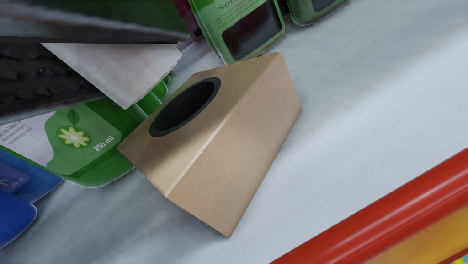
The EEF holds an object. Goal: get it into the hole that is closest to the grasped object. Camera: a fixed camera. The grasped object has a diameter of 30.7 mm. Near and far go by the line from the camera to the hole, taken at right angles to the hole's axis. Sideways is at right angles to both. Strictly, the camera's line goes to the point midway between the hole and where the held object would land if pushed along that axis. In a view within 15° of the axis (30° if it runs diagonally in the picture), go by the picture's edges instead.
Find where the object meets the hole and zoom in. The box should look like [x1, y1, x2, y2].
[90, 10, 250, 170]
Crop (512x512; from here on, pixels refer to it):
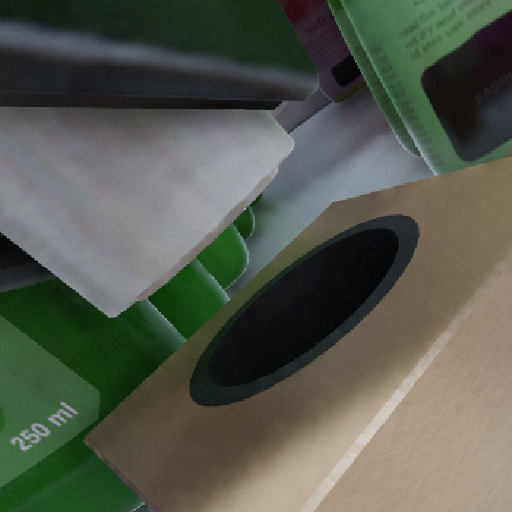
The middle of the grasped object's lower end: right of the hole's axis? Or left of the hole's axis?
Left
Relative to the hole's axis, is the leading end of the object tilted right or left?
Right
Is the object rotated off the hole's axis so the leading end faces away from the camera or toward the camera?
Toward
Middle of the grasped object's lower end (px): [210, 233]
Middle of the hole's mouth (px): [301, 301]
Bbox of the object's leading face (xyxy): [118, 149, 300, 323]
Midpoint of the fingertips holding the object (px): [145, 88]
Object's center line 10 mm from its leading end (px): [140, 166]
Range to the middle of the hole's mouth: 8.1 cm
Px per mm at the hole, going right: 7.2
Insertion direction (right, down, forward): [0.49, 0.67, 0.56]
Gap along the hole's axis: 13.7 mm
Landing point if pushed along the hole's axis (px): [284, 315]
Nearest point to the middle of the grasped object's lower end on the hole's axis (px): [230, 218]
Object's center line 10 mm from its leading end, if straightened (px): [145, 161]
